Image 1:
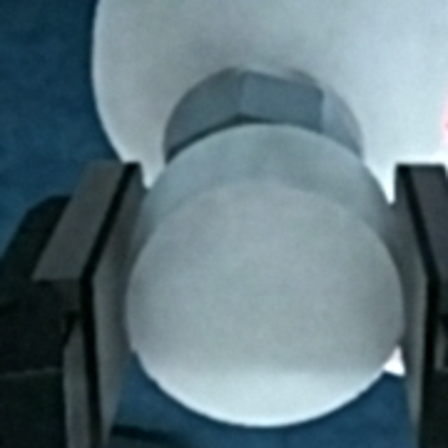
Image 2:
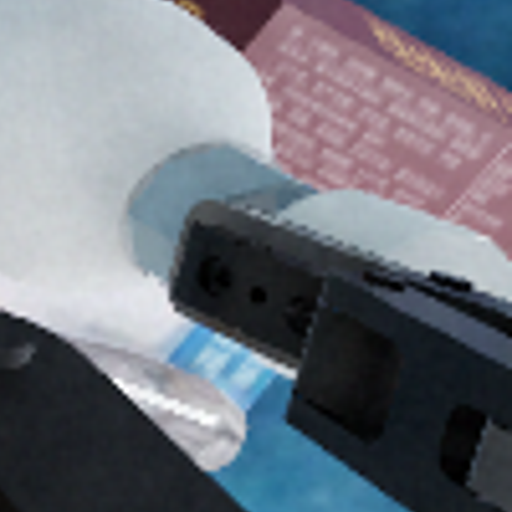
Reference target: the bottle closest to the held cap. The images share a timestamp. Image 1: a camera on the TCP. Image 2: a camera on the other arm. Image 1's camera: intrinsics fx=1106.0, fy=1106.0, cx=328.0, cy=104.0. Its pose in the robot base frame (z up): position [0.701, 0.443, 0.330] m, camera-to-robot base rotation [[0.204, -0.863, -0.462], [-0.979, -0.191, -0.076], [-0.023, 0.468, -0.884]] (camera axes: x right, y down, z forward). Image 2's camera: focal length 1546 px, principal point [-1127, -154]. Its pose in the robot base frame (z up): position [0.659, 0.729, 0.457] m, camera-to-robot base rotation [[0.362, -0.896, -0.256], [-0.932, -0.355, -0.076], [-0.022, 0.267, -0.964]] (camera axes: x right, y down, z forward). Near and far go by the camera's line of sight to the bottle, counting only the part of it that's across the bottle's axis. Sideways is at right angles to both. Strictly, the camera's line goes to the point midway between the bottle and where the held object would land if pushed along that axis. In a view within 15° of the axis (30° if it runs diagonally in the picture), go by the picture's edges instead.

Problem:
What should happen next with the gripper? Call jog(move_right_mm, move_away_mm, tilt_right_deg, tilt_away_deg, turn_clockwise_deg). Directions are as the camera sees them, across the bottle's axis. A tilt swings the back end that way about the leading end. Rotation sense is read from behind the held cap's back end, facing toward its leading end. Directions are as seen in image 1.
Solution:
jog(-2.3, 0.5, -3, 7, 0)

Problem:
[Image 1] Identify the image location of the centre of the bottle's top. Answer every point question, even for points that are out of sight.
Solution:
[255, 204]

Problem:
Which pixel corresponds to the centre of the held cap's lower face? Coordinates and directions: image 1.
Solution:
[266, 244]

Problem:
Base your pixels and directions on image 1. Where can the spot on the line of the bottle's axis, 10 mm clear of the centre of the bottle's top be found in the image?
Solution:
[249, 244]

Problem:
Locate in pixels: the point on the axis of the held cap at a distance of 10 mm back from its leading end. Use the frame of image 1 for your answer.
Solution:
[266, 281]

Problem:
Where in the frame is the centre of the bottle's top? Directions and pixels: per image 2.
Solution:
[265, 253]

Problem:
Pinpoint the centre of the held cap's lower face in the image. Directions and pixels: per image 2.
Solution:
[327, 284]

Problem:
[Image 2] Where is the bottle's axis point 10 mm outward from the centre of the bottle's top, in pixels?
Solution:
[312, 282]

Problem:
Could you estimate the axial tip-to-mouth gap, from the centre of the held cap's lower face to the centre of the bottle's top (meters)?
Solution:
0.010

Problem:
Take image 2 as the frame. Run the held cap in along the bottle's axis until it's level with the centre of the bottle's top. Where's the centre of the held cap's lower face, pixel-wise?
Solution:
[278, 254]

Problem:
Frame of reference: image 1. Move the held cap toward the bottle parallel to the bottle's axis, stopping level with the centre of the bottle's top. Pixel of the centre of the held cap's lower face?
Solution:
[271, 203]

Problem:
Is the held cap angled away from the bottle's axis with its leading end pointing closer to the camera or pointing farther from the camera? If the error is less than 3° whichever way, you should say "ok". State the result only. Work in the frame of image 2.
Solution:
ok

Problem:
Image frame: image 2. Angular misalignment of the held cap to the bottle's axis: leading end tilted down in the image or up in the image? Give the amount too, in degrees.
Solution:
7.7° down

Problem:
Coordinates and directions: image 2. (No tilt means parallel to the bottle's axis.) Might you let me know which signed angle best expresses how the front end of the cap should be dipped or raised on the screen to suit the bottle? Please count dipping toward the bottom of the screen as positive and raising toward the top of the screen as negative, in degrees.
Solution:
-7.7°
